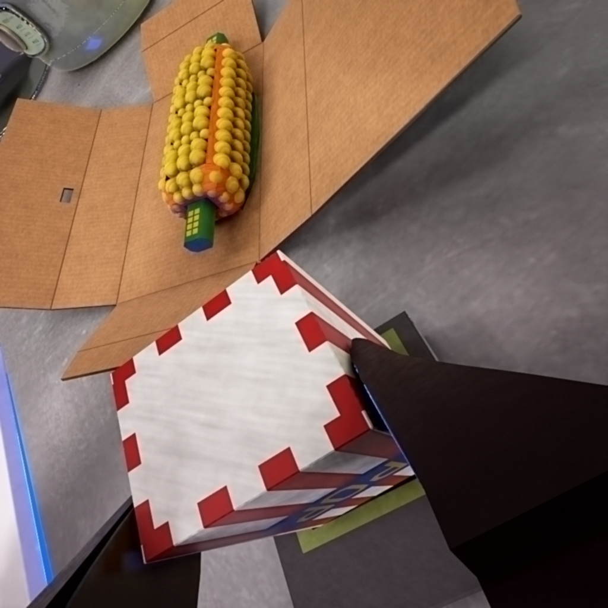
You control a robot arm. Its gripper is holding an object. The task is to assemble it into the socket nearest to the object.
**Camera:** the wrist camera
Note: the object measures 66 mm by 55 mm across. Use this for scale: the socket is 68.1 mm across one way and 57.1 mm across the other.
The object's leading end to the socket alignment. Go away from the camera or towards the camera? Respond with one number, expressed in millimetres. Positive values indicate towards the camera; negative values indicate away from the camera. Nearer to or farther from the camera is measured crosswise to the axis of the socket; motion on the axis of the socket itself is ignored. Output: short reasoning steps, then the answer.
Leading end at (354,429), socket at (350,434)
Gap along the axis ≈ 6.8 mm
Pushed straight in, it lands at (359,431)
Its miss has a component of 8.1 px towards the camera
Scale that way ≈ 2.05 px/mm
Offset = 8.1 / 2.05 = 4.0 mm
=> -4.0

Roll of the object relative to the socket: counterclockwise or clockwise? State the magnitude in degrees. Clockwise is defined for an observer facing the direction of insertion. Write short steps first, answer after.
Across its leading end, its midline runs from (327,377) to (384,490)
Matched to the socket, that would run from (329,376) to (382,491)
So it's rolled about 2° counterclockwise
=> Counterclockwise, 2°

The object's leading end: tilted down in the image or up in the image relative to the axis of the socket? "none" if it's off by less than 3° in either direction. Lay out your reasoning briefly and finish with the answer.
Leading end at (354,429)
50 mm back along its center line: (305,417)
If it were straight, that would be at (303,413)
The difference has a component of 3.0 px down in the image
At about 2.98 px/mm, that's 3.0 / 2.98 = 1.0 mm
Its tail end leans asin(1.0 / 50) = 1° that way, so its leading end points up in the image
=> none

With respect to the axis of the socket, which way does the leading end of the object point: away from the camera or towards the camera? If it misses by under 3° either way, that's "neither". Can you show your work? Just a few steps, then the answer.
Leading end at (354,429)
50 mm back along its center line: (305,417)
If it were straight, that would be at (303,413)
The difference has a component of 3.3 px towards the camera
At about 2.54 px/mm, that's 3.3 / 2.54 = 1.3 mm
Its tail end leans asin(1.3 / 50) = 1° that way, so its leading end points away from the camera
=> neither

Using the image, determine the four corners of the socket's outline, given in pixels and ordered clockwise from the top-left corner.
(272,413), (385,347), (449,462), (312,530)

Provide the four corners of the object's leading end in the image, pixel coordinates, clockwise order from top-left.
(273,411), (385,340), (455,451), (319,526)

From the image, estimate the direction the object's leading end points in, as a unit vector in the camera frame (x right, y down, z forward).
[0.44, 0.34, 0.83]

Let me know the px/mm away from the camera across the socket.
2.0
